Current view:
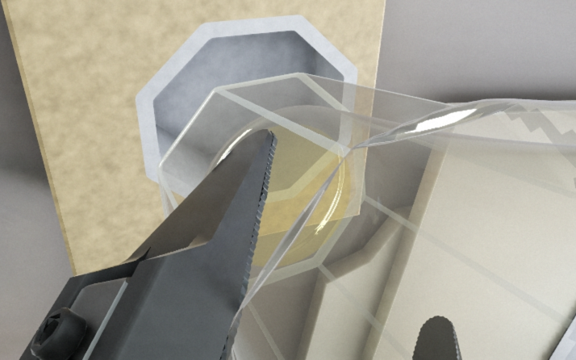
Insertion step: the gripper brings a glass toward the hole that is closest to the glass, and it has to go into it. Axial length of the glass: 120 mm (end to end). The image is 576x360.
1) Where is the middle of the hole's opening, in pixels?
(254, 121)
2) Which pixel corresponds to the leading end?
(268, 181)
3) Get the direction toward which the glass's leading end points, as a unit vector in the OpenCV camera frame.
[-0.43, -0.19, 0.88]
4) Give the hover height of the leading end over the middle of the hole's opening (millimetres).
31.5
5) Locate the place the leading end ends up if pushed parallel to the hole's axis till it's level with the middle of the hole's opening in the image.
(242, 123)
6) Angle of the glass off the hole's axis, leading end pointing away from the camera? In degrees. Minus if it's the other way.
14
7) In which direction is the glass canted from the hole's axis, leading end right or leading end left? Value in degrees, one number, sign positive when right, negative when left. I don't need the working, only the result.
-12
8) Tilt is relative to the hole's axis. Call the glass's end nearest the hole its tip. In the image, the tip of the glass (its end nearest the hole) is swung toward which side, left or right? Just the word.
left
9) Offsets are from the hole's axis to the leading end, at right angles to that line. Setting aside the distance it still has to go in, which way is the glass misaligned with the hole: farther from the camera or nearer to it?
Nearer
